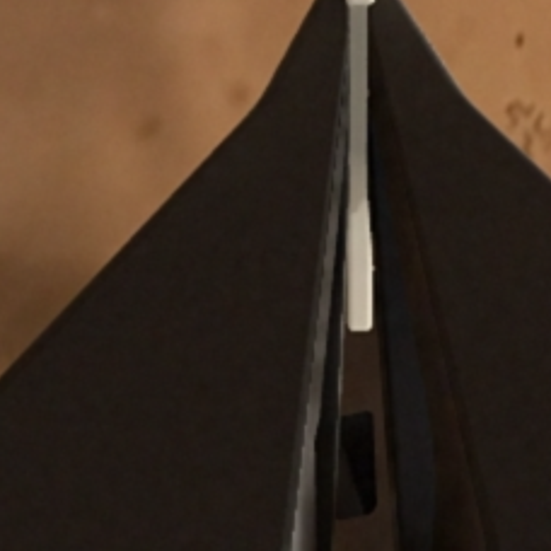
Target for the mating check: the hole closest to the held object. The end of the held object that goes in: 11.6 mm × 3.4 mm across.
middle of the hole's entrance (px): [354, 462]
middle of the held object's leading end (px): [359, 295]
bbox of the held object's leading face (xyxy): [347, 261, 372, 333]
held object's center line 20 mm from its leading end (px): [359, 184]
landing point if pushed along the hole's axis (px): [389, 393]
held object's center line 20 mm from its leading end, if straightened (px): [323, 180]

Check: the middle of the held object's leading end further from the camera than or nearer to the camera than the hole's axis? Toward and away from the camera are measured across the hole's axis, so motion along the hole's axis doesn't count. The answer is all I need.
further

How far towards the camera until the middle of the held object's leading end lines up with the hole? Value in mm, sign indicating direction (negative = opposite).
+7.2

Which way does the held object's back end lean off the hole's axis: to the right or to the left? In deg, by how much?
13 degrees right

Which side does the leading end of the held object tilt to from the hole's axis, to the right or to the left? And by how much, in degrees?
13 degrees left

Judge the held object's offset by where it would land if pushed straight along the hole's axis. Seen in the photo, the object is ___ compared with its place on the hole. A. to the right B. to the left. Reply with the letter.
A

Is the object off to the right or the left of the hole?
It's off to the right.

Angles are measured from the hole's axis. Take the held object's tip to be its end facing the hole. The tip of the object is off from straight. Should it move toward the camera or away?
toward
